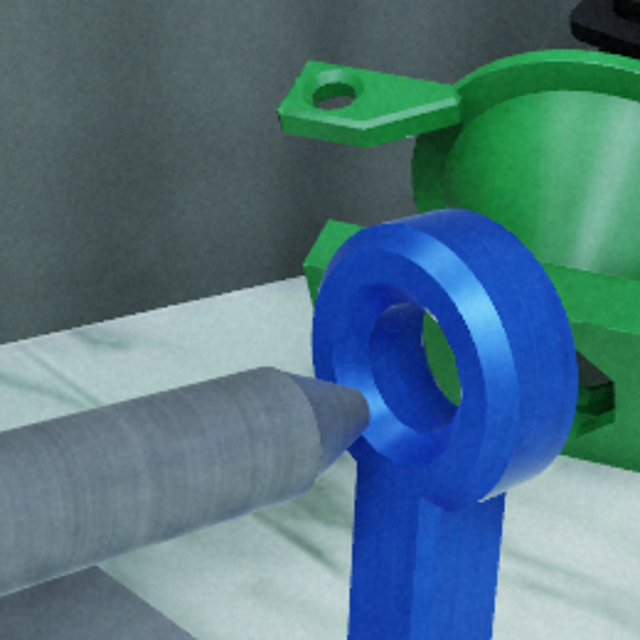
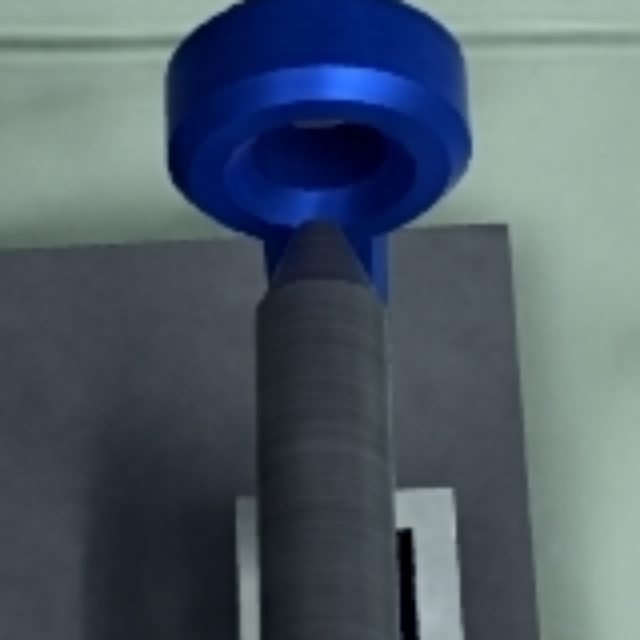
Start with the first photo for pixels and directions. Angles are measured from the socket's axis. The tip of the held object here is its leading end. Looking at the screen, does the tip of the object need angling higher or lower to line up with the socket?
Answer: Higher
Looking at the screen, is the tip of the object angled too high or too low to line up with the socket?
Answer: Too low
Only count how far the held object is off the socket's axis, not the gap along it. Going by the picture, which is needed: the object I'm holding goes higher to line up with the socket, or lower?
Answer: higher
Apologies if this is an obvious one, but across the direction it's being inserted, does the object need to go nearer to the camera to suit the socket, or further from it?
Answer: nearer
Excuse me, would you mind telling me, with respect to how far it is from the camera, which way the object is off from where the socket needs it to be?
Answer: Too far from the camera
